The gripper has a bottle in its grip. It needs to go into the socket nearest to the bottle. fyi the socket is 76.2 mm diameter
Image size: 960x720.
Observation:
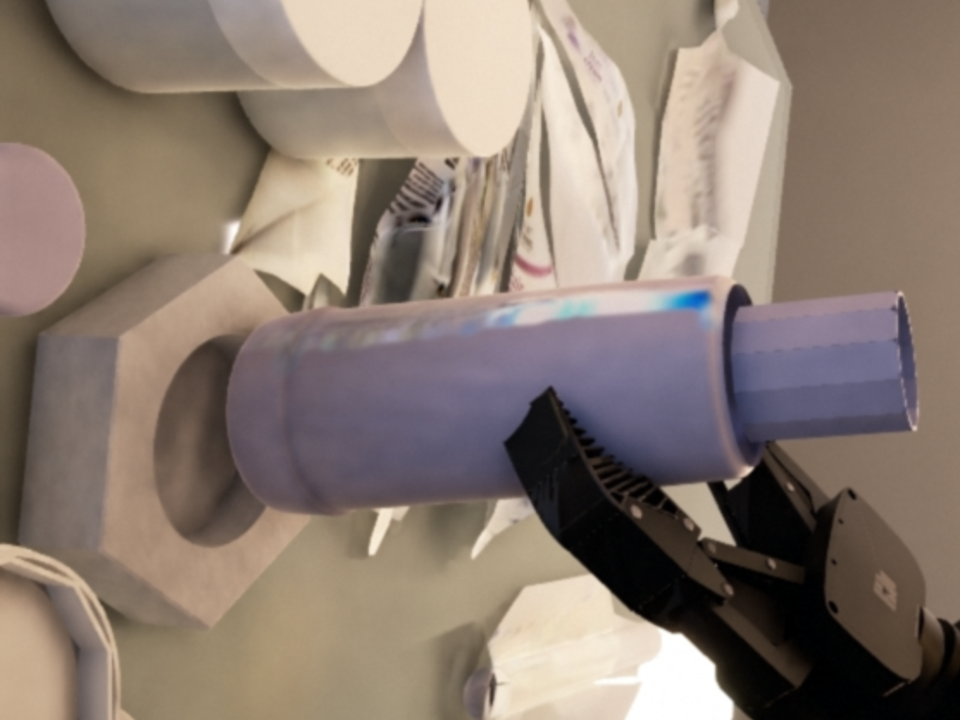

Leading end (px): (280, 414)
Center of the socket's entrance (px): (225, 439)
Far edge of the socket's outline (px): (286, 442)
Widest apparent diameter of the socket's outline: 215 px
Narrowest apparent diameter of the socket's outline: 131 px
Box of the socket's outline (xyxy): [153, 334, 287, 546]
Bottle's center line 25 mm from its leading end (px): (339, 409)
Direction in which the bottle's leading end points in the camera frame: [-0.95, 0.11, 0.29]
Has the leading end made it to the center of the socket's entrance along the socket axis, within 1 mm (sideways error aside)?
No
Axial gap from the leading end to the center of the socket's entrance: 11.1 mm
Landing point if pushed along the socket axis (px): (254, 413)
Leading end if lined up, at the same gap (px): (251, 441)
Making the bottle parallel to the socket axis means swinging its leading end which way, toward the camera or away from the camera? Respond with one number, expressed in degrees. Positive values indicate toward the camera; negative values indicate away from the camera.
0
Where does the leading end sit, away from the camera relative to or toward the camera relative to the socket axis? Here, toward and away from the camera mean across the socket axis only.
Away
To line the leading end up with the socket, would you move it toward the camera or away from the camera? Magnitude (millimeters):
Toward, 15.4 mm
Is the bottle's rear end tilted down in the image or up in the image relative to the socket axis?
Up
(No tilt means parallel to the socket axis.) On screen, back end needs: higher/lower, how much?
Lower, 7°
